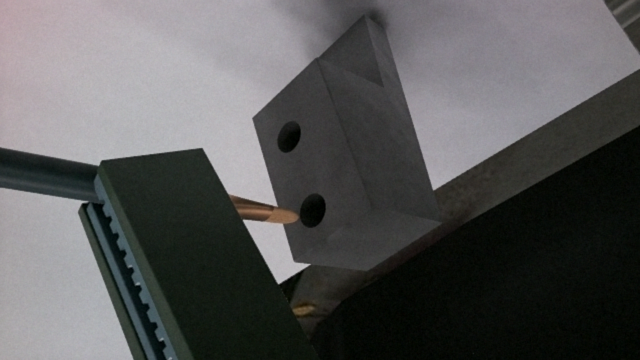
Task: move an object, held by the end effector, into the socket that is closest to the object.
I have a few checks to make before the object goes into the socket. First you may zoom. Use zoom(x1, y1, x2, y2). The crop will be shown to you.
zoom(220, 160, 350, 290)
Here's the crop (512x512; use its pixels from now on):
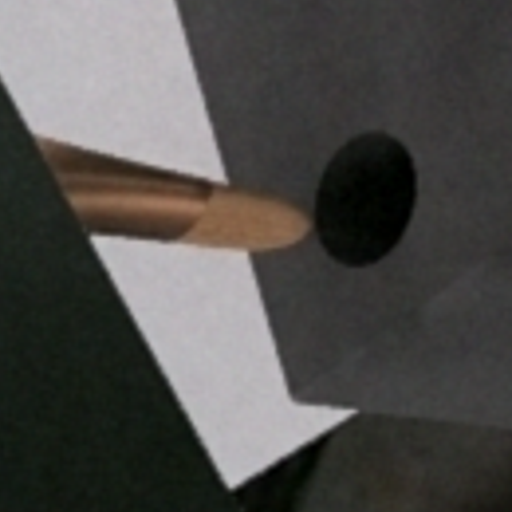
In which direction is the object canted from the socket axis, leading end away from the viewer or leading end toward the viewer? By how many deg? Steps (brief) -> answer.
If it were straight, the object would be seen about 46° from end-on
It's seen about 61° from end-on
Its rear end leans 61 - 46 = 15° away from the viewer, so its leading end points toward the viewer
Answer: toward, 15°
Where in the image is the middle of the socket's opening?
(364, 199)
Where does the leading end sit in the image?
(306, 231)
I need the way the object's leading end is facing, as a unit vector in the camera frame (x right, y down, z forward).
[0.85, 0.18, 0.50]
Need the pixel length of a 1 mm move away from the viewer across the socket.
10.7
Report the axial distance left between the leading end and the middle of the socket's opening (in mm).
4.9 mm
